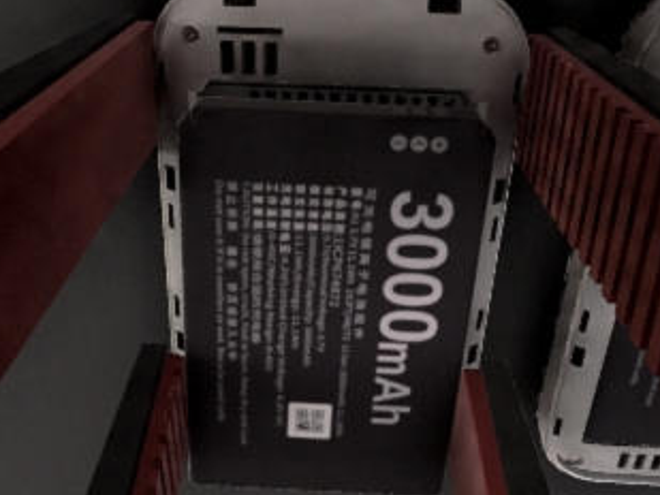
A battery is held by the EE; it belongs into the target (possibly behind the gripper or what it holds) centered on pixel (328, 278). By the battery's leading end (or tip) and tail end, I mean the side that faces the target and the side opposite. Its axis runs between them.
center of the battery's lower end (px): (325, 303)
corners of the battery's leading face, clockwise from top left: (183, 93), (493, 107), (438, 470), (193, 457)
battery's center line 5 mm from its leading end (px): (325, 321)
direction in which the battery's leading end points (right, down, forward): [0.03, -0.37, 0.93]
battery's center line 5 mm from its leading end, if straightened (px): (324, 322)
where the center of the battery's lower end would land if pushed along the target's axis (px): (326, 278)
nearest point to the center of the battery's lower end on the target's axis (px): (328, 303)
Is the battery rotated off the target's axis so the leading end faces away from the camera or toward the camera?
away
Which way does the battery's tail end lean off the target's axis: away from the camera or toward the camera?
toward
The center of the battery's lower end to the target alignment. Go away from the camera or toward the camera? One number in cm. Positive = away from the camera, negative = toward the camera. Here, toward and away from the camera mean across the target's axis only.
0.00
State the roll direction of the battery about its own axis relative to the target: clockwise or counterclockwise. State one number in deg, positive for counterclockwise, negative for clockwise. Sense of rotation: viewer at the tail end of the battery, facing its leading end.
-1
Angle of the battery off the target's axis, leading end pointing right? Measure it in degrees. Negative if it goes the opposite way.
-1
